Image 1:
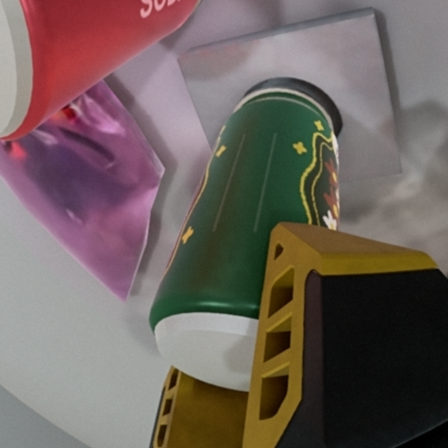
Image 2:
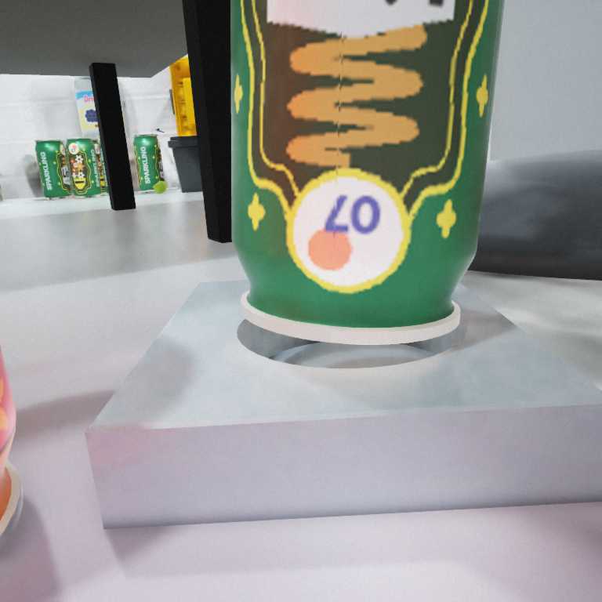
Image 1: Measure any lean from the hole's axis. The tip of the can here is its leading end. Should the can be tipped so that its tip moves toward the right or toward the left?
Its tip should move toward the right.
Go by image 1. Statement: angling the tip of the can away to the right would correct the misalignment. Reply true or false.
true
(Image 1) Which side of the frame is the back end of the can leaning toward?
Right
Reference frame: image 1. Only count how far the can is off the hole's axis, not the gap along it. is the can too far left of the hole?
yes
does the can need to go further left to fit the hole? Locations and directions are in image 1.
no
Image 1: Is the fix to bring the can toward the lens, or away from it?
Toward the lens, 0.9 mm.
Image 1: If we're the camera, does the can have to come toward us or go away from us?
toward us
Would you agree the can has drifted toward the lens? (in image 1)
No
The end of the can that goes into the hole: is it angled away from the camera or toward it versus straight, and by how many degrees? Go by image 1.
Toward the camera, 3°
